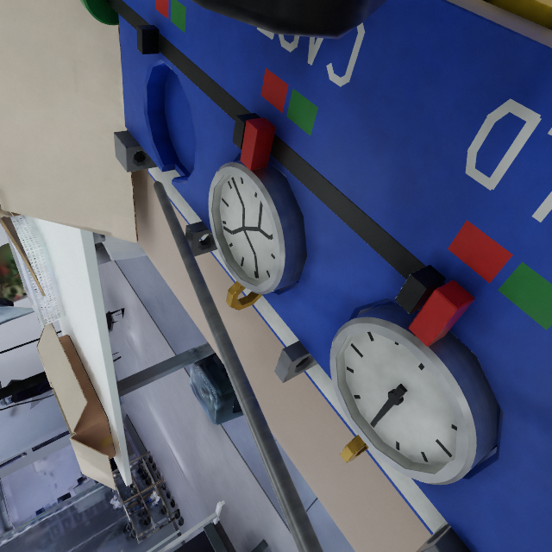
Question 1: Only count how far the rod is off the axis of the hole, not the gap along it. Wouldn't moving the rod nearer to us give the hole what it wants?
Yes

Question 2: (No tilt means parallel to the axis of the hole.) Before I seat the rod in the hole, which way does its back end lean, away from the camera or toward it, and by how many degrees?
Toward the camera, by 16.4 degrees.

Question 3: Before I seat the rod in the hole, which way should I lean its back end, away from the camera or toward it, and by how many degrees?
Away from the camera, by 16.4 degrees.

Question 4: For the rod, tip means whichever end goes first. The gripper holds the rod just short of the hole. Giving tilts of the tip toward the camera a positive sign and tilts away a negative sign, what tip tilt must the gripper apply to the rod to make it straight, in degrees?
+16.4°

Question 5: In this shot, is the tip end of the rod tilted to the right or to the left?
It's tilted to the right.
